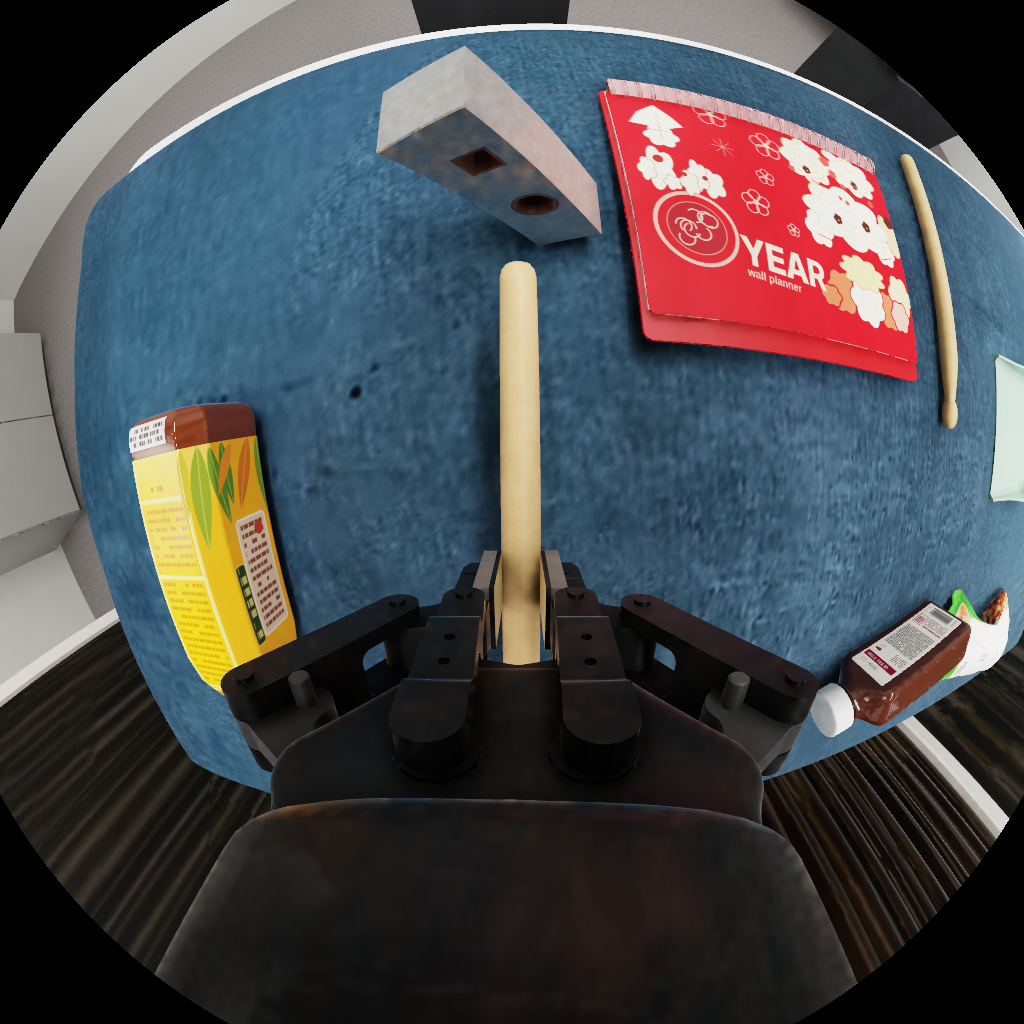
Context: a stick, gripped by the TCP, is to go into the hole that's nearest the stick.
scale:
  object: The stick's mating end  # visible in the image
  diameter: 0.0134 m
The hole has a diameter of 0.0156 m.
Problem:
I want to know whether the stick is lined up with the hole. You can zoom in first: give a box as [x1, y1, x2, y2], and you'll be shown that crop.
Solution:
[400, 130, 660, 390]
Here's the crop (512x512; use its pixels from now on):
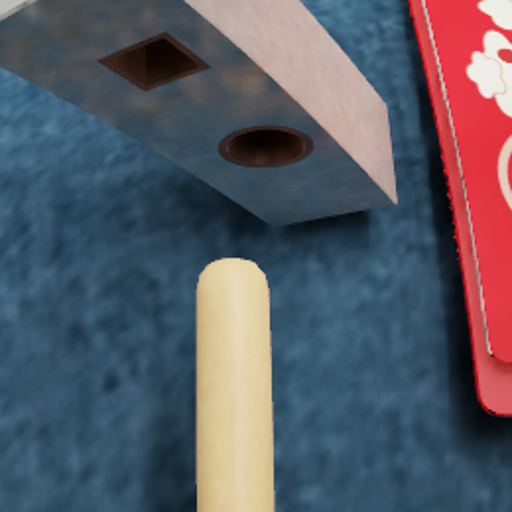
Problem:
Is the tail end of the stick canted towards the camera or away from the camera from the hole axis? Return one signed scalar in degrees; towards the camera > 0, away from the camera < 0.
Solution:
0.5
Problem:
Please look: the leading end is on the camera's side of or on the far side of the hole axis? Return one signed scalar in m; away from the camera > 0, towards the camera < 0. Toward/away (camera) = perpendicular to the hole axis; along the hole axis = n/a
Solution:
-0.0088
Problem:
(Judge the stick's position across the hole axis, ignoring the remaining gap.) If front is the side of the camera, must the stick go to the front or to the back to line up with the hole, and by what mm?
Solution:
To the back, 8.8 mm.
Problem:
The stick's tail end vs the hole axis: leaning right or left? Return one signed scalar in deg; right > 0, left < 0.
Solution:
-1.4
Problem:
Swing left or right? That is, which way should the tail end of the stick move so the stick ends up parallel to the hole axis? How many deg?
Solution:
Right, 1.4°
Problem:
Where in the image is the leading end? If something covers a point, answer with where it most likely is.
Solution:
(232, 261)
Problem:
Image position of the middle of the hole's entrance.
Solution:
(265, 147)
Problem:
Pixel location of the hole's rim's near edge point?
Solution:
(265, 129)
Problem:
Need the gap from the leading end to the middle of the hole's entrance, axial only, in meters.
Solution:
0.0301 m
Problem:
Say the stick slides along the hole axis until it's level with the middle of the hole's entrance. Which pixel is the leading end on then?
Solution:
(225, 128)
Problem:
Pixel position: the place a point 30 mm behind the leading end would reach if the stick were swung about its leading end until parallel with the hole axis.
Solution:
(238, 413)
